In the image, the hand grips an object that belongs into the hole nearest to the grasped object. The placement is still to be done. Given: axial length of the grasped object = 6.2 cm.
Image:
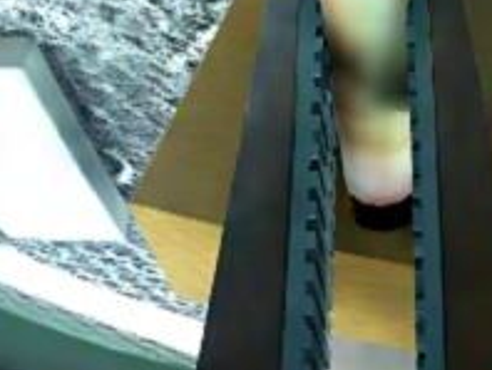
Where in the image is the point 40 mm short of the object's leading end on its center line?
[366, 18]

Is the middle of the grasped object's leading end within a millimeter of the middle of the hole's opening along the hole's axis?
Yes

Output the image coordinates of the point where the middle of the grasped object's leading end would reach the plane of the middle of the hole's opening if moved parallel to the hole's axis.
[382, 181]

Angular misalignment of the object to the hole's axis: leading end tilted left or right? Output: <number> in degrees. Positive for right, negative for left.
-1

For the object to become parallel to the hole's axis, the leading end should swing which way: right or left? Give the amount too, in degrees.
Right, 1 degree

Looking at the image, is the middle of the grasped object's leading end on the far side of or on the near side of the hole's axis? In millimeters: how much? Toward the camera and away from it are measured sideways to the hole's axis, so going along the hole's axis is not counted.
Far side, 3 mm

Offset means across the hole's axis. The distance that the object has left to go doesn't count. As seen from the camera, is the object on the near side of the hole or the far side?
far

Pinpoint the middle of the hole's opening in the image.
[384, 195]

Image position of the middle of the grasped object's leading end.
[382, 180]

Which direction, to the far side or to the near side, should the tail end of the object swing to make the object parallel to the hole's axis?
Near side

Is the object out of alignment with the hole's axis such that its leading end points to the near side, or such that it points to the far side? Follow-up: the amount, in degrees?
Near side, 4 degrees

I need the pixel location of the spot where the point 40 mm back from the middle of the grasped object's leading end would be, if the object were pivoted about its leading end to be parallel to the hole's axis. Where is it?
[361, 32]

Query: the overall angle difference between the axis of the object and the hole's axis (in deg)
4 degrees
